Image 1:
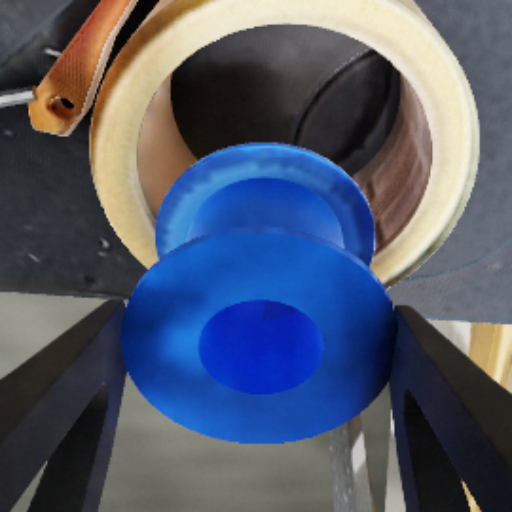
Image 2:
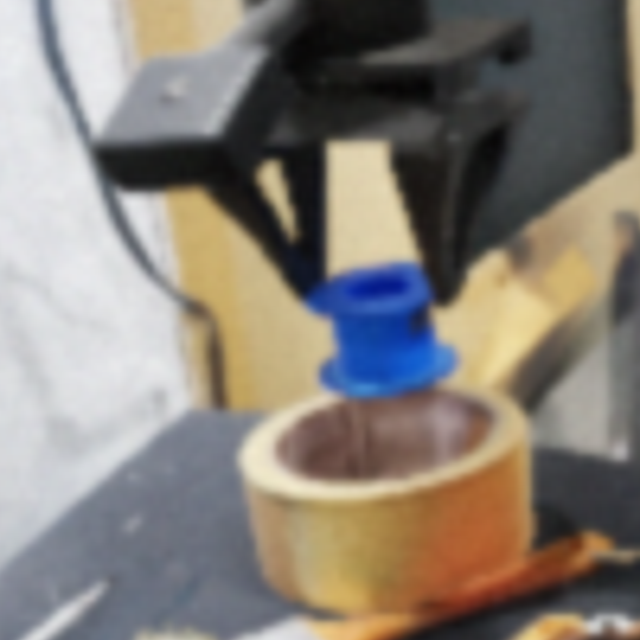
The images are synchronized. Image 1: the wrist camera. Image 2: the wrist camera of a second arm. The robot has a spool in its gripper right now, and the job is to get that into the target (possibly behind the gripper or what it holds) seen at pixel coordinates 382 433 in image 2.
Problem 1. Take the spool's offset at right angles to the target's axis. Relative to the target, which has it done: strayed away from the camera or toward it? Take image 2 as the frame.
away
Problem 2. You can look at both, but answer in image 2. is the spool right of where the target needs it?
yes
